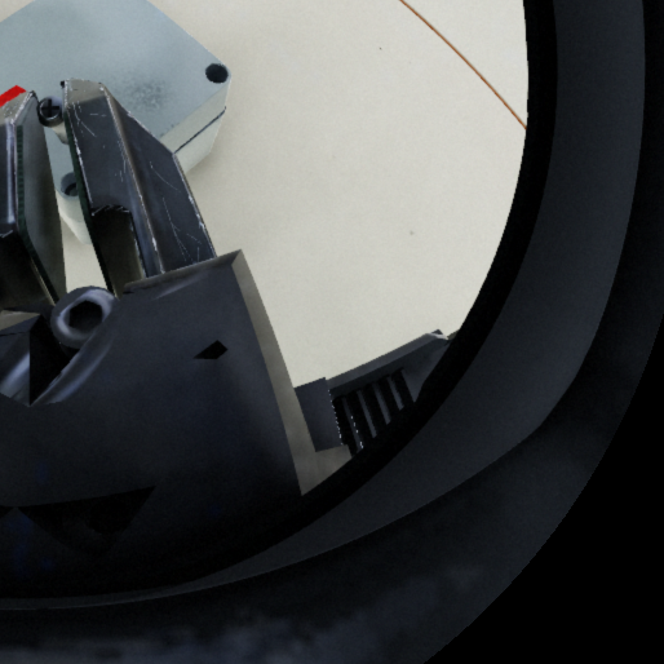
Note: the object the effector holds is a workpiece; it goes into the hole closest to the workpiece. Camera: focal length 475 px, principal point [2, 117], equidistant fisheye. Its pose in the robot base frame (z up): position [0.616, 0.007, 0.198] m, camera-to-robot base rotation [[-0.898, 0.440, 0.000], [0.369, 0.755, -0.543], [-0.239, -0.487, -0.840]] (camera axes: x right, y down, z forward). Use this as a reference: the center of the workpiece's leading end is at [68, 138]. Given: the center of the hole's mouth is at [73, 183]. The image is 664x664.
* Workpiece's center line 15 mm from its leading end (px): [57, 120]
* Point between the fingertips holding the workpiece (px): [49, 93]
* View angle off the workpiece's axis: 18.9°
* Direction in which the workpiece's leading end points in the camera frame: [0.30, 0.32, 0.90]
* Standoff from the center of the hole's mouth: 25.7 mm
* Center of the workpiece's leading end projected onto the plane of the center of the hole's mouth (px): [78, 175]
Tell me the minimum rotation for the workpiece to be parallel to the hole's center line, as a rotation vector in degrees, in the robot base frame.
[8, -7, 0]
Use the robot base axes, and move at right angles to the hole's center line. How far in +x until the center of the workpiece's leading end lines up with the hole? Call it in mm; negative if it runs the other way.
2.5
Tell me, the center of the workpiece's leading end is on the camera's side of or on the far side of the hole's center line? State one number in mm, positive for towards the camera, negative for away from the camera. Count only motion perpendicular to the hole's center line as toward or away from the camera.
-2.3
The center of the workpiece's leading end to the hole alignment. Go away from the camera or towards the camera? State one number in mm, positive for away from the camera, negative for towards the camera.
-2.3
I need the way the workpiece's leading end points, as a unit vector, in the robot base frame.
[-0.13, -0.14, -0.98]
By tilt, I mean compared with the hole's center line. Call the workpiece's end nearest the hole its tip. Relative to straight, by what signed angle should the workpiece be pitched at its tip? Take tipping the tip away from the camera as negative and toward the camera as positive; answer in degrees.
+9.5°
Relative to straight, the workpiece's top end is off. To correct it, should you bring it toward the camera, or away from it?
away
